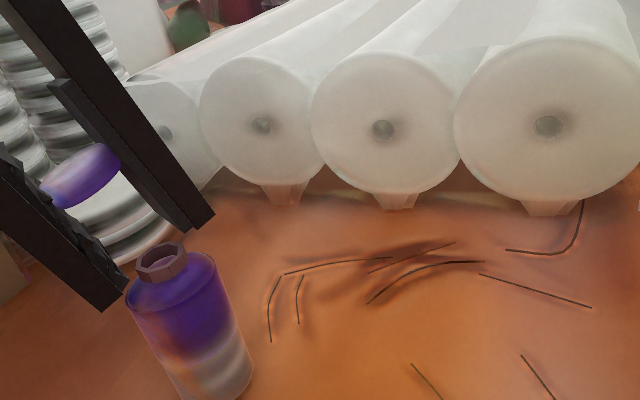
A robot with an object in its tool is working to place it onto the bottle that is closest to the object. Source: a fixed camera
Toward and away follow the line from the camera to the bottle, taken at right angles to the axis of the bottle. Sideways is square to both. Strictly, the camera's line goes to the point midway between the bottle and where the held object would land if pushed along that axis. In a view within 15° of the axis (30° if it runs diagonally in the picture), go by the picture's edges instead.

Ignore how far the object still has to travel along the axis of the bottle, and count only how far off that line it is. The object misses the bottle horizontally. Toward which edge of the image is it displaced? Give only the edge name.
left

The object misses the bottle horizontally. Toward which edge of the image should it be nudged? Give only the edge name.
right

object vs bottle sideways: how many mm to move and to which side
7 mm, right

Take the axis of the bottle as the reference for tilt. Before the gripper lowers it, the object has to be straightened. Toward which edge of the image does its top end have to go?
Right

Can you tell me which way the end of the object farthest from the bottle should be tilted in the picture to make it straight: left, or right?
Right

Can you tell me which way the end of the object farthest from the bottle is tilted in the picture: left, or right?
Left
